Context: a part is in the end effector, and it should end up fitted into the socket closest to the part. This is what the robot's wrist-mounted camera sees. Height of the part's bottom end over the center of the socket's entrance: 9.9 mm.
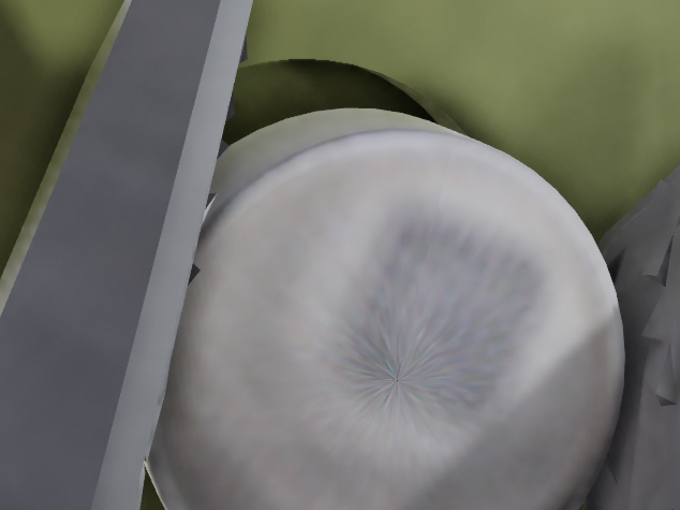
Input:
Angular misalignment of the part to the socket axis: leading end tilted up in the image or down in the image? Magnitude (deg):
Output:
0 degrees

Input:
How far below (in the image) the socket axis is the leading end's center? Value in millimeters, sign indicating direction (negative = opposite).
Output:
1.5

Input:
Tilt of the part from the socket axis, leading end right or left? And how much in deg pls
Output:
Left, 1 degree
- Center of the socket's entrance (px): [299, 284]
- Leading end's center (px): [346, 332]
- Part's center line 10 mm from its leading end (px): [381, 365]
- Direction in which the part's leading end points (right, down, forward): [-0.33, -0.01, 0.94]
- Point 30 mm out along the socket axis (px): [391, 384]
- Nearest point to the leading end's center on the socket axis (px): [324, 311]
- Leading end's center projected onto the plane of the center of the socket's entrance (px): [319, 303]
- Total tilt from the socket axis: 1 degree
